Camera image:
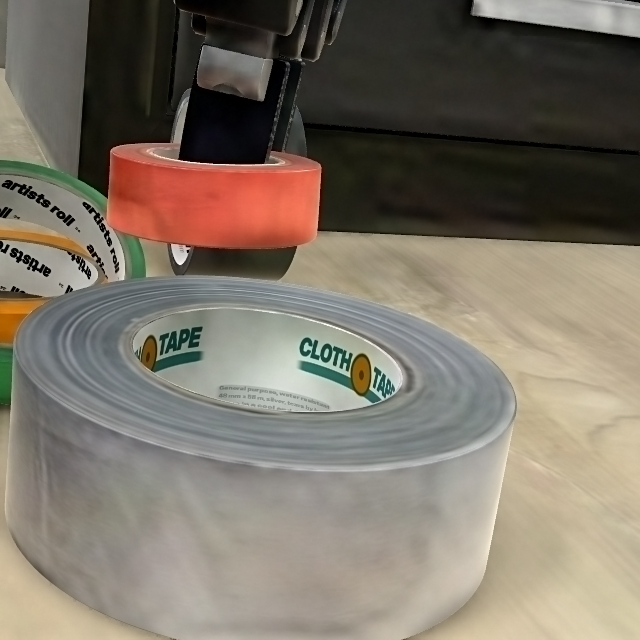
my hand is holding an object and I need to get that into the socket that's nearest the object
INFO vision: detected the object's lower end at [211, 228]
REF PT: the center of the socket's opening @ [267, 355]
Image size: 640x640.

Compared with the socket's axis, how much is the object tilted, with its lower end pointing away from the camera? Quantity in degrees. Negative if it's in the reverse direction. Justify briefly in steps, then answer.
If it were straight, the object would be seen about 75° from end-on
It's seen about 80° from end-on
Its upper end leans 80 - 75 = 5° farther from the camera, so its lower end points closer to the camera
So: -5
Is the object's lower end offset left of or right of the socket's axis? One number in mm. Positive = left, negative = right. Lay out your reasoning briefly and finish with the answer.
Lower end at [211, 228], socket at [267, 355]
Gap along the axis ≈ 38.6 mm
Pushed straight in, it lands at [196, 366]
Its miss has a component of 69.4 px left
Scale that way ≈ 3.64 px/mm
Offset = 69.4 / 3.64 = 19.1 mm
So: +19.1
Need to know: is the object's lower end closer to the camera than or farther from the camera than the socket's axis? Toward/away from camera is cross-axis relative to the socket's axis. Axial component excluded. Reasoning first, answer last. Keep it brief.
Lower end at [211, 228], socket at [267, 355]
Gap along the axis ≈ 38.6 mm
Pushed straight in, it lands at [196, 366]
Its miss has a component of 19.6 px closer to the camera
Scale that way ≈ 1.34 px/mm
Offset = 19.6 / 1.34 = 14.6 mm
So: closer
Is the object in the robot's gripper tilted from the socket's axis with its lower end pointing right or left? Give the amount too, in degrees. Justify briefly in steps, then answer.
Lower end at [211, 228]
10 mm back along its center line: [214, 189]
If it were straight, that would be at [216, 190]
The difference has a component of 1.9 px left
At about 3.95 px/mm, that's 1.9 / 3.95 = 0.5 mm
Its upper end leans asin(0.5 / 10) = 3° that way, so its lower end points right
So: right, 3 degrees
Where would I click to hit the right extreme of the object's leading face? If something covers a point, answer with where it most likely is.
[317, 236]
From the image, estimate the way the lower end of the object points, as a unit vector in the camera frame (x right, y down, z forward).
[-0.09, 0.97, 0.25]
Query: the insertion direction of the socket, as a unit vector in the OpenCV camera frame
[-0.14, 0.94, 0.33]
